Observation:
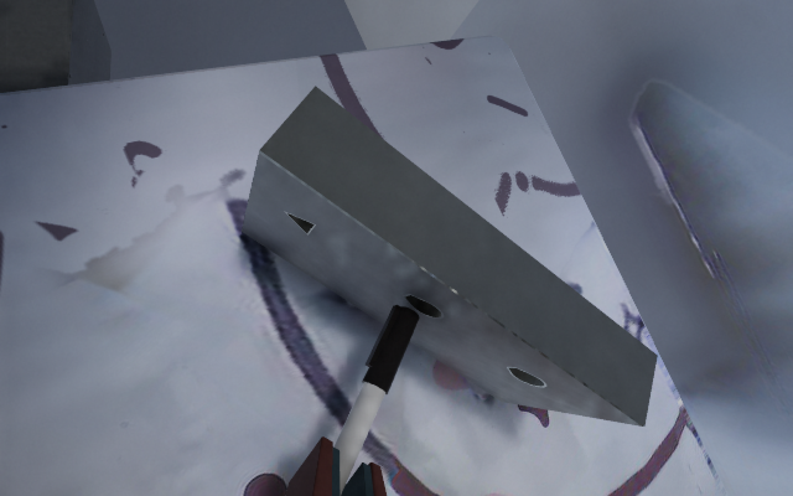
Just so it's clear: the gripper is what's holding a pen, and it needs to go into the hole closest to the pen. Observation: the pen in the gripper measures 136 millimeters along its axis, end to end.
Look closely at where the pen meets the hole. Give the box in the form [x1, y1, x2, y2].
[290, 250, 450, 410]
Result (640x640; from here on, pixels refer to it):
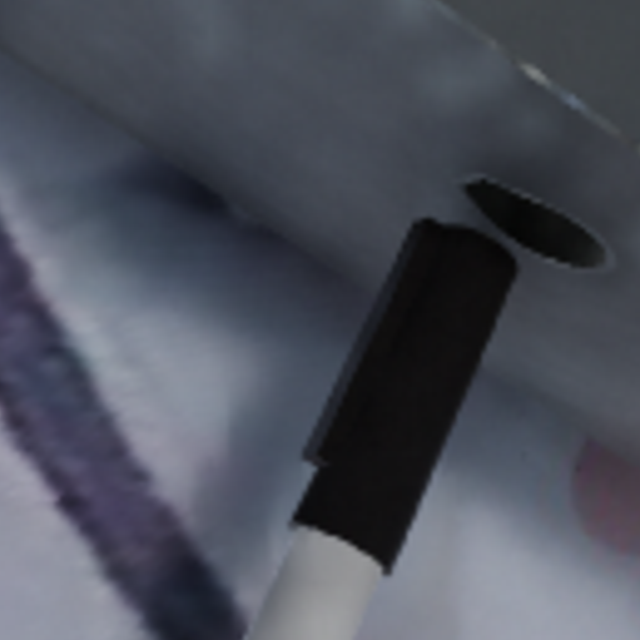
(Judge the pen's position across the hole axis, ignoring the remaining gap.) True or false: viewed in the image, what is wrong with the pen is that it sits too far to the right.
False
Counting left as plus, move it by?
-5.3 mm
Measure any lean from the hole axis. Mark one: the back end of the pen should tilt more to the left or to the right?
left
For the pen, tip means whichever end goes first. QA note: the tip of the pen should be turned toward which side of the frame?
Right
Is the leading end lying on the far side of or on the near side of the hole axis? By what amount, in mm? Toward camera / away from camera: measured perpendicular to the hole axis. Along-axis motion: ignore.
2.2 mm to the far side
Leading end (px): [470, 241]
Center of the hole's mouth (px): [534, 225]
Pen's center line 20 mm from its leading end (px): [392, 412]
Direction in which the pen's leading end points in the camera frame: [0.41, -0.77, 0.49]
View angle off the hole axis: 71°
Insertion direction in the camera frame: [0.45, -0.79, 0.42]
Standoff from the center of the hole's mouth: 4.0 mm
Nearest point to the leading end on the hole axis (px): [518, 258]
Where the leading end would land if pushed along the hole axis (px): [486, 208]
